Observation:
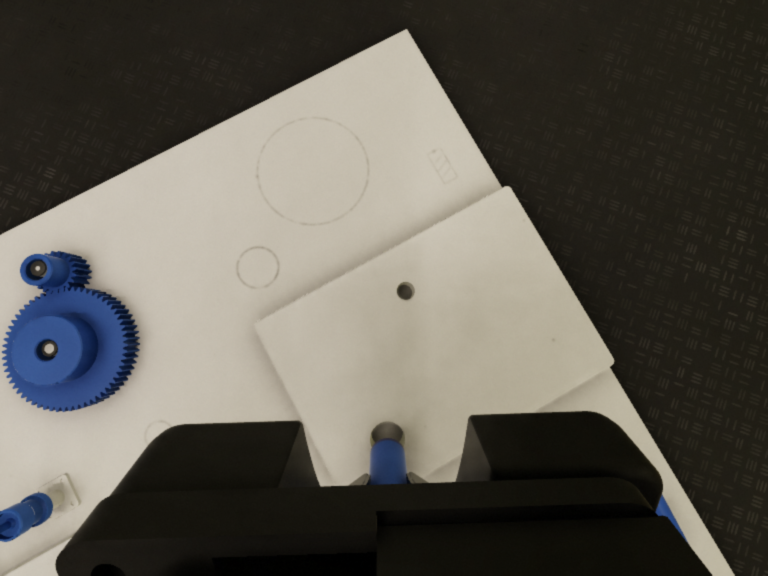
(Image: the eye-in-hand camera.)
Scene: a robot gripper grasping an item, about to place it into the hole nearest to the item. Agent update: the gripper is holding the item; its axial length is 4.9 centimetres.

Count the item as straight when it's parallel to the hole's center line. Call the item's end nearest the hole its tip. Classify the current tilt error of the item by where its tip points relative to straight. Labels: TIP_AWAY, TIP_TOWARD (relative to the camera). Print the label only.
TIP_TOWARD

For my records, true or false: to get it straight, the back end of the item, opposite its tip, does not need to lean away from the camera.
True

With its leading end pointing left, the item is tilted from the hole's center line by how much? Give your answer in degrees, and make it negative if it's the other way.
-1.2

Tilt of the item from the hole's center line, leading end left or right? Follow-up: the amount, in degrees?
Right, 1.2°

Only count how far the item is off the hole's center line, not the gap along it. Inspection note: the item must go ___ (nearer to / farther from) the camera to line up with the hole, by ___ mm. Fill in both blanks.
Nearer to, 4 mm

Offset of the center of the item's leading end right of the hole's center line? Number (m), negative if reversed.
0.000
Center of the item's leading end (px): (387, 453)
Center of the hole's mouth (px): (387, 439)
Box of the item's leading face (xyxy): [370, 437, 404, 469]
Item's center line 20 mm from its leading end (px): (388, 482)
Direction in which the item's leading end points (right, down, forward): [0.00, -0.14, 0.99]
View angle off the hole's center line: 17.3°
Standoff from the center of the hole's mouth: 0.009 m
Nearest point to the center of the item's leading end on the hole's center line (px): (387, 445)
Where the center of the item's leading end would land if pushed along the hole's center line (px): (387, 447)
